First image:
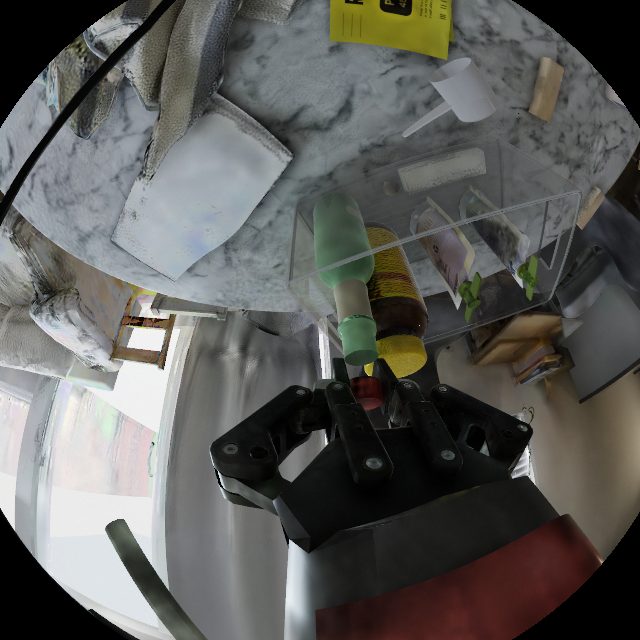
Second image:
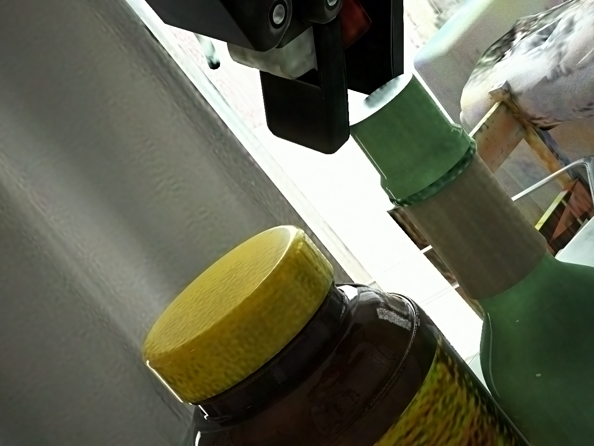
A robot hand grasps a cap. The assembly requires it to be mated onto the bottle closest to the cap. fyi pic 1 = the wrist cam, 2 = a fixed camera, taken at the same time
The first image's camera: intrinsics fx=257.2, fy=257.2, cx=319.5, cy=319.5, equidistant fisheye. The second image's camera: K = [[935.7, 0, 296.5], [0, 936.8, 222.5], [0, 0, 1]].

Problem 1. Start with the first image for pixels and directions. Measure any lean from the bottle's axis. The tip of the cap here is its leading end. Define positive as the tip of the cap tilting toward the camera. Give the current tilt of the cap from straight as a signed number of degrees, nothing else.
-4
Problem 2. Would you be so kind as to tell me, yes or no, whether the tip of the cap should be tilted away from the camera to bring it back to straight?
No
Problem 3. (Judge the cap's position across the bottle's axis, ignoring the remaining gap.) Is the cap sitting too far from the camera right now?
Yes
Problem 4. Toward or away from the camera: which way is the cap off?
Away from the camera
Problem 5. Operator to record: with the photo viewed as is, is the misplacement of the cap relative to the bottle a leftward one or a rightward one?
Leftward
